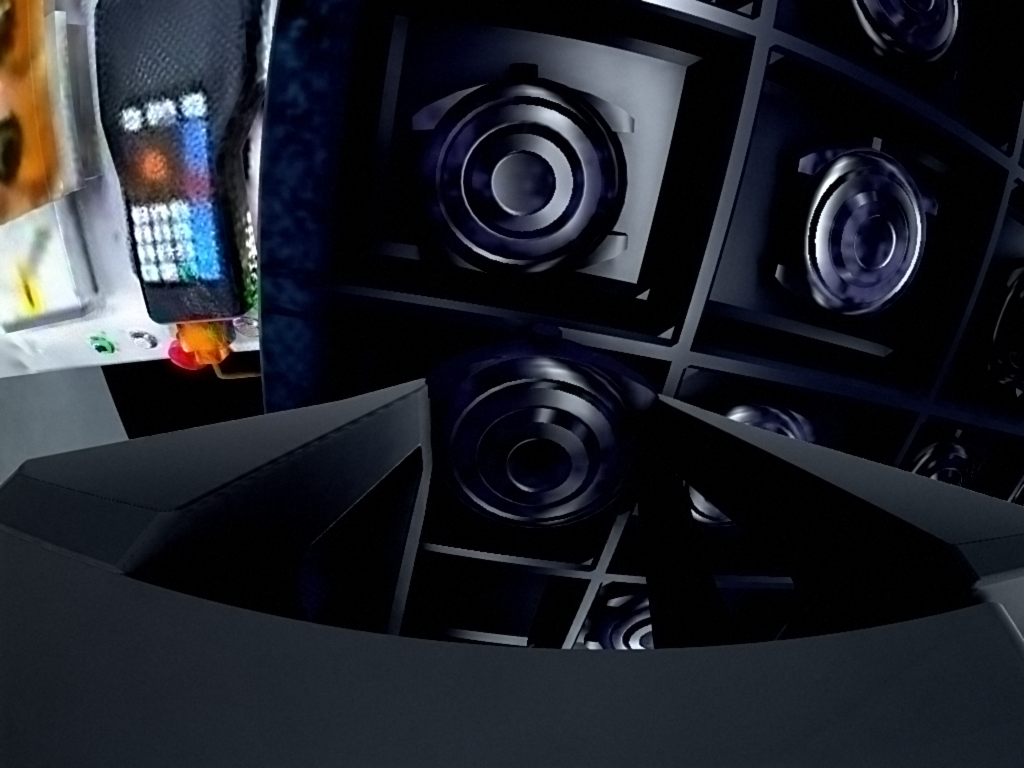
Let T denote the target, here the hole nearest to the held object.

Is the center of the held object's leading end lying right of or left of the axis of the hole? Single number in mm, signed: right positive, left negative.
+12.0
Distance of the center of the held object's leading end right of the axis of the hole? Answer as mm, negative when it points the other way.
+12.0
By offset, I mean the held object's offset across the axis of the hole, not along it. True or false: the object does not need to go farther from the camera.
False
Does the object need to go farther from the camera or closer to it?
Farther from the camera, by 12.3 mm.
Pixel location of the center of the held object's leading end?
(537, 426)
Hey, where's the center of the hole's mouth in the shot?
(476, 460)
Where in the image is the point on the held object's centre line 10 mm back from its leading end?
(537, 457)
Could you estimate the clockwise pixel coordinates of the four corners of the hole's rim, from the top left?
(323, 305), (670, 362), (593, 571), (329, 530)
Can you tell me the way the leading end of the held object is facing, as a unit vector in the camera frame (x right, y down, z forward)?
[0.04, -0.47, 0.88]
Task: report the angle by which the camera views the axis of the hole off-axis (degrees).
37
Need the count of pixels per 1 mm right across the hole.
4.7
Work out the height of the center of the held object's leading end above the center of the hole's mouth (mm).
4.1
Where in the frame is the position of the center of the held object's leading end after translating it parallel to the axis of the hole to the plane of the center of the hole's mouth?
(537, 416)
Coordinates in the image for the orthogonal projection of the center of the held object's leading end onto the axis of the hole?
(474, 472)
